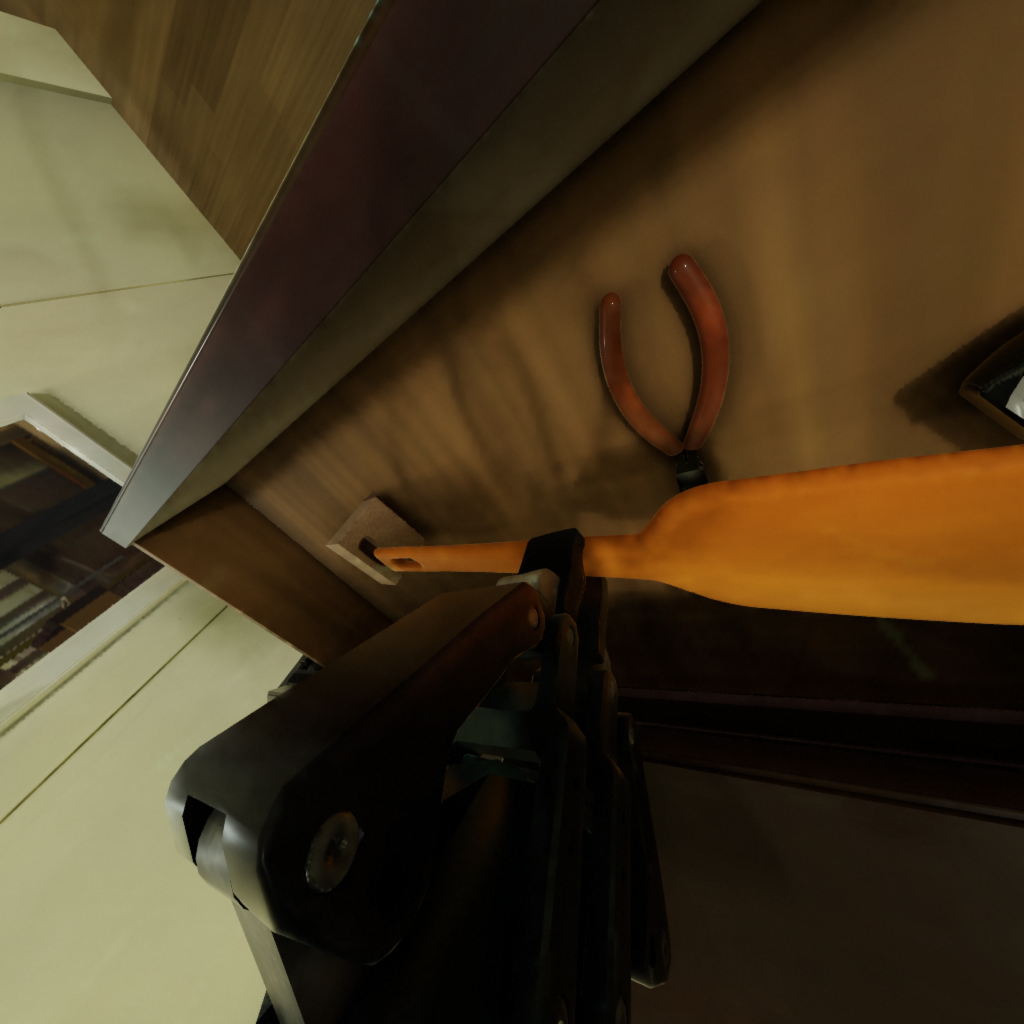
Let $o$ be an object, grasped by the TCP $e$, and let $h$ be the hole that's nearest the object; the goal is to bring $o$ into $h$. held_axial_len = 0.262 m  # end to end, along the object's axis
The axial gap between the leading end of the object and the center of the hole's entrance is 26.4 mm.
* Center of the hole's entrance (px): (376, 551)
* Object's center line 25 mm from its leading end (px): (406, 560)
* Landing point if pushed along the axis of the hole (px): (369, 560)
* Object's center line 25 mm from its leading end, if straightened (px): (403, 559)
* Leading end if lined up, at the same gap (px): (392, 550)
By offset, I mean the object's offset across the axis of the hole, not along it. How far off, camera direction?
5.0 mm too close to the camera.
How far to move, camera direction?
5.0 mm away from the camera.
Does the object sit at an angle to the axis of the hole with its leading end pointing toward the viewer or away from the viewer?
Toward
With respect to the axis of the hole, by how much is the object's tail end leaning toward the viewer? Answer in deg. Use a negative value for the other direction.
-4
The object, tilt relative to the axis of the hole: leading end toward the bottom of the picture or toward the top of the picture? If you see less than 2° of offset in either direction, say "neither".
neither
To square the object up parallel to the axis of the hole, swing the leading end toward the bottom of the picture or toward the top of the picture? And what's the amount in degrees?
1° down
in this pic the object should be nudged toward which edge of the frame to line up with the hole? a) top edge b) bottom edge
a
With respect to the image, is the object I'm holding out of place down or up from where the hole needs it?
down
